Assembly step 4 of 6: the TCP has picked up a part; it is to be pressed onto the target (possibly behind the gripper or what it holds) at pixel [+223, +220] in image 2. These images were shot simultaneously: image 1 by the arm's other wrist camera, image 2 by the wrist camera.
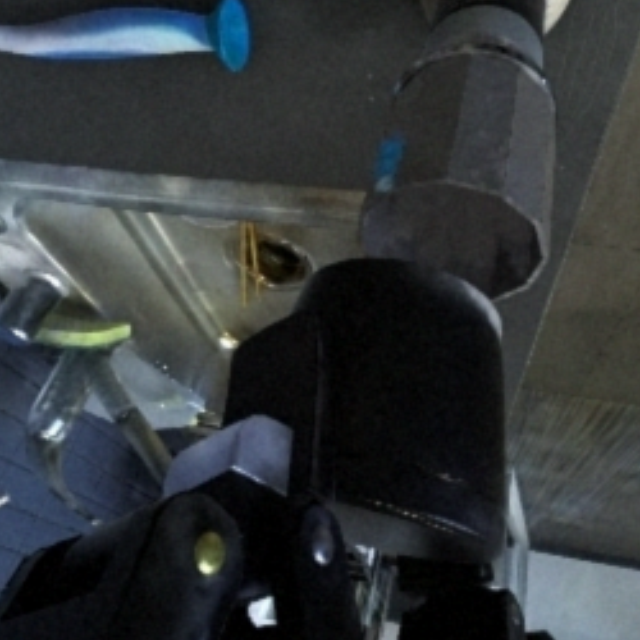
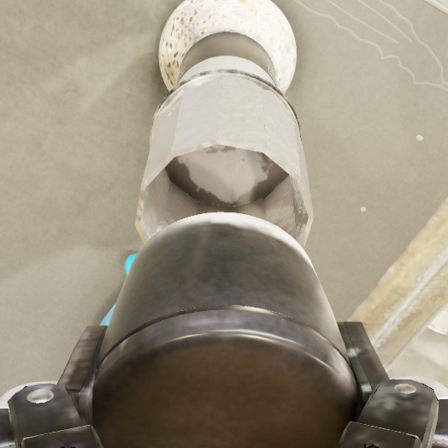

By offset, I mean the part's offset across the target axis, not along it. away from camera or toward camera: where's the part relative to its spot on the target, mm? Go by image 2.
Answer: away from camera, 11.0 mm
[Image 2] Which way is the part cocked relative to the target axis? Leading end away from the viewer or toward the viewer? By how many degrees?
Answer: toward, 1°
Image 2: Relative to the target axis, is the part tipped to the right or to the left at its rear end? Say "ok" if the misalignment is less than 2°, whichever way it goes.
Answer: ok
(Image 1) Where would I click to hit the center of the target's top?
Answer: [448, 251]
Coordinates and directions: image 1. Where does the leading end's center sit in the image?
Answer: [398, 315]
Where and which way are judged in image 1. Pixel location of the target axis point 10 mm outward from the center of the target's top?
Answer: [442, 282]
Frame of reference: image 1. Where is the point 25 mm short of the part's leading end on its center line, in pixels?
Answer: [378, 407]
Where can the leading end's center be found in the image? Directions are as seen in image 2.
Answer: [221, 291]
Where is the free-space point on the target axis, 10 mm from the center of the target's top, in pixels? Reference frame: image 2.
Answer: [222, 240]
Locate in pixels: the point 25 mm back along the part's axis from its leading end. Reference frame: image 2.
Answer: [221, 355]
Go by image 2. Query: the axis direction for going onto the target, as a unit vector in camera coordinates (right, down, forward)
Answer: [0.02, -0.53, 0.85]
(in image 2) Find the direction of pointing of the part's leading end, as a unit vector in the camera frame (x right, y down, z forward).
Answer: [0.00, -0.54, 0.84]
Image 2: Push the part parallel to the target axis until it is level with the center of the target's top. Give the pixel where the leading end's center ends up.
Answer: [223, 253]
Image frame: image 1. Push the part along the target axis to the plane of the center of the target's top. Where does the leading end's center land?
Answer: [411, 259]
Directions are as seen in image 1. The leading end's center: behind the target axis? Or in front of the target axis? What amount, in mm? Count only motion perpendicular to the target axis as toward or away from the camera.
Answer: behind, 6.3 mm
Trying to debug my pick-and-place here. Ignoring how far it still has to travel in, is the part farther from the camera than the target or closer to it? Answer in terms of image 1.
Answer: Farther
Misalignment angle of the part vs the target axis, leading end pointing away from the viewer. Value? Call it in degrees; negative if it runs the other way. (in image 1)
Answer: -1
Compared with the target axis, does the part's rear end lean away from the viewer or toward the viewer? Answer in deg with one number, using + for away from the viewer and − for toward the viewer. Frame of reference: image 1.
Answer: 1
